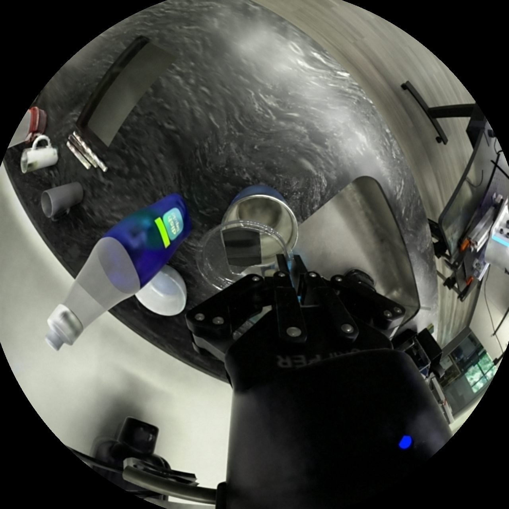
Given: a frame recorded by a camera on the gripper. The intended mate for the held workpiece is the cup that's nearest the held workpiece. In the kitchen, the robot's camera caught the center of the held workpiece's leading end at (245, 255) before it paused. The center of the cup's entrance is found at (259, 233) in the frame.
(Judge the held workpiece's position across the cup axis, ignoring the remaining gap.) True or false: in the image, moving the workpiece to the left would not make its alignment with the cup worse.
False

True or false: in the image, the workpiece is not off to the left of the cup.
False

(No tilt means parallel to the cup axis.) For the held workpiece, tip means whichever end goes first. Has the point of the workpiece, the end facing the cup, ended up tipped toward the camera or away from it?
Toward the camera

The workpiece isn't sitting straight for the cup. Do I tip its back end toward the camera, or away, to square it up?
Toward

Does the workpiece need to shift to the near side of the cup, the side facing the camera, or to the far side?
near

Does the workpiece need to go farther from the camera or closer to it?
Closer to the camera, by 8.6 mm.

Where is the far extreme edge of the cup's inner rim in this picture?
(257, 265)

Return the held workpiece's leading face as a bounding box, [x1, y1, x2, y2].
[204, 218, 286, 283]

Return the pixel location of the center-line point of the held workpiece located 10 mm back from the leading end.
(244, 262)

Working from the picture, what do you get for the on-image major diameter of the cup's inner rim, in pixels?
73

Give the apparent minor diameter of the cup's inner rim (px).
68

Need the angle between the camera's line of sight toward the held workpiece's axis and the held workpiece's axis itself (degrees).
39

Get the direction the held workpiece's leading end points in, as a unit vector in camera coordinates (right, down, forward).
[0.03, -0.62, 0.79]

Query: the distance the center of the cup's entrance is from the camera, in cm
20.9 cm

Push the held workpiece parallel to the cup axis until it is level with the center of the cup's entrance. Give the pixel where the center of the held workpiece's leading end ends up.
(246, 240)
